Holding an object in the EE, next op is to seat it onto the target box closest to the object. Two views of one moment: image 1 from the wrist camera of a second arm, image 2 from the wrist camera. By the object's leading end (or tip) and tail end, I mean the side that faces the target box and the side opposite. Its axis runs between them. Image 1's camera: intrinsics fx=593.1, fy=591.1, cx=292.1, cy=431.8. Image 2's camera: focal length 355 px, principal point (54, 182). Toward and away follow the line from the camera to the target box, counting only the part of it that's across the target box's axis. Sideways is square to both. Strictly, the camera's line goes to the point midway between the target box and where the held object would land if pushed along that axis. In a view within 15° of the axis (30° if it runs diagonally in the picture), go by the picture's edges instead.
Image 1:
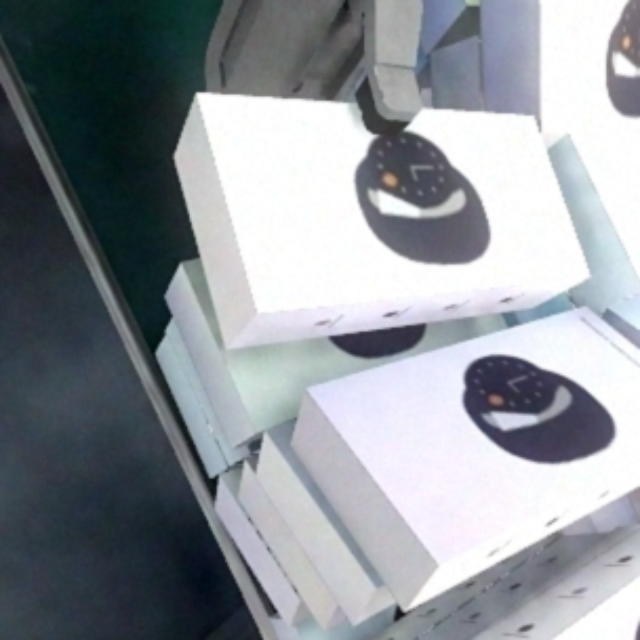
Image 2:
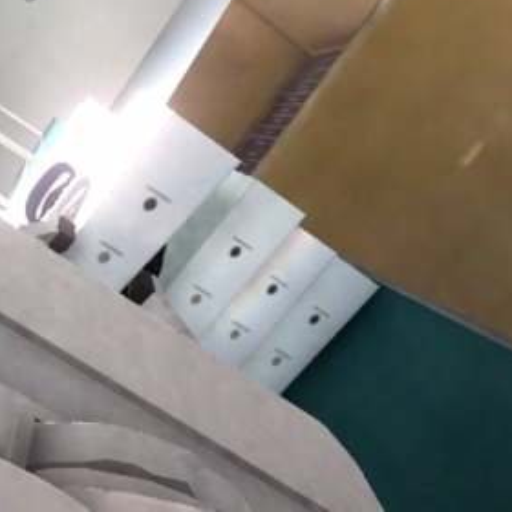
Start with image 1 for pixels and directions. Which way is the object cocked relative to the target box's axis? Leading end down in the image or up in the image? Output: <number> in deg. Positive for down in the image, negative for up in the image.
0

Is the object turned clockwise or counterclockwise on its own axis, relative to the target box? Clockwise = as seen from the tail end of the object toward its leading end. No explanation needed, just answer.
Clockwise

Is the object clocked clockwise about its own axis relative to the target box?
Yes

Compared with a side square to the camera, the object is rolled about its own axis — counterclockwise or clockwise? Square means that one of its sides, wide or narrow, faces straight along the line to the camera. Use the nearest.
Clockwise

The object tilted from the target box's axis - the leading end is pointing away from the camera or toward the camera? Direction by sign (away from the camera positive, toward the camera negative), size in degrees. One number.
0
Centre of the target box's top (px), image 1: (366, 301)
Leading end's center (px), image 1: (374, 241)
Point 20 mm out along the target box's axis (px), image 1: (389, 283)
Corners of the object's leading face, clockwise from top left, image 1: (173, 156), (482, 162), (532, 308), (225, 350)
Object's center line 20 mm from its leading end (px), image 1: (400, 216)
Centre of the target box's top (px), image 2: (135, 268)
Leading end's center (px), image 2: (108, 251)
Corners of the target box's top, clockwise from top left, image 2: (190, 152), (255, 177), (67, 412), (61, 324)
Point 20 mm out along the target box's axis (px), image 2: (109, 252)
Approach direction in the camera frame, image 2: [0.83, 0.53, 0.15]
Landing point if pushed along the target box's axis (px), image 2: (147, 275)
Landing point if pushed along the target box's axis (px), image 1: (343, 271)
